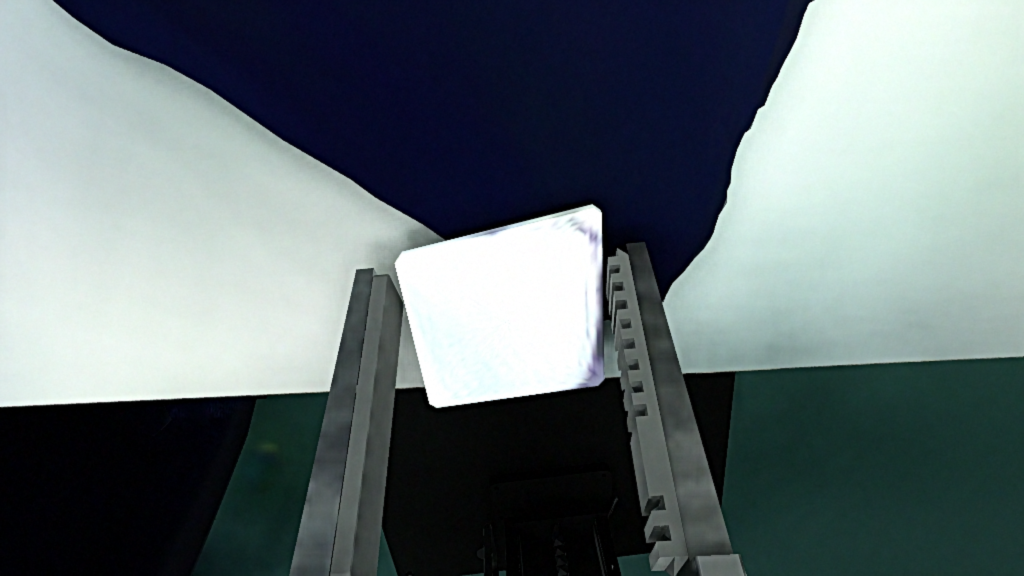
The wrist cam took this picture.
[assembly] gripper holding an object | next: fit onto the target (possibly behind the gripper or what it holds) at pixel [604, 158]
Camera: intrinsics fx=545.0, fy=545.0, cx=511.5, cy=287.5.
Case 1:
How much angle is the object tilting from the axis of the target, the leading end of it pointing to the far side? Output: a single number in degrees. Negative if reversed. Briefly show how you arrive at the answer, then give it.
Leading end at [508, 310]
10 mm back along its center line: [507, 335]
If it were straight, that would be at [510, 336]
The difference has a component of 1.9 px to the near side
At about 4.3 px/mm, that's 1.9 / 4.3 = 0.4 mm
Its rear end leans asin(0.4 / 10) = 2° that way, so its leading end points to the far side
Final answer: 2
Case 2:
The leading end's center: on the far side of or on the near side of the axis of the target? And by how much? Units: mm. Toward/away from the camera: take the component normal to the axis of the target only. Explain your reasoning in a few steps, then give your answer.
Leading end at [508, 310], target at [604, 158]
Gap along the axis ≈ 3.5 mm
Pushed straight on, it lands at [507, 302]
Its miss has a component of 107.0 px to the far side
Scale that way ≈ 4.43 px/mm
Offset = 107.0 / 4.43 = 24.2 mm
Final answer: Far side, 24.2 mm
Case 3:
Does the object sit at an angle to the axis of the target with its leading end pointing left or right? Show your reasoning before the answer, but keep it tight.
Leading end at [508, 310]
10 mm back along its center line: [507, 335]
If it were straight, that would be at [510, 336]
The difference has a component of 2.2 px left
At about 5.0 px/mm, that's 2.2 / 5.0 = 0.4 mm
Its rear end leans asin(0.4 / 10) = 2° that way, so its leading end points right
Final answer: Right
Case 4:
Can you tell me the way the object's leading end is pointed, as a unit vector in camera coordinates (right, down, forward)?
[0.00, -0.44, 0.90]
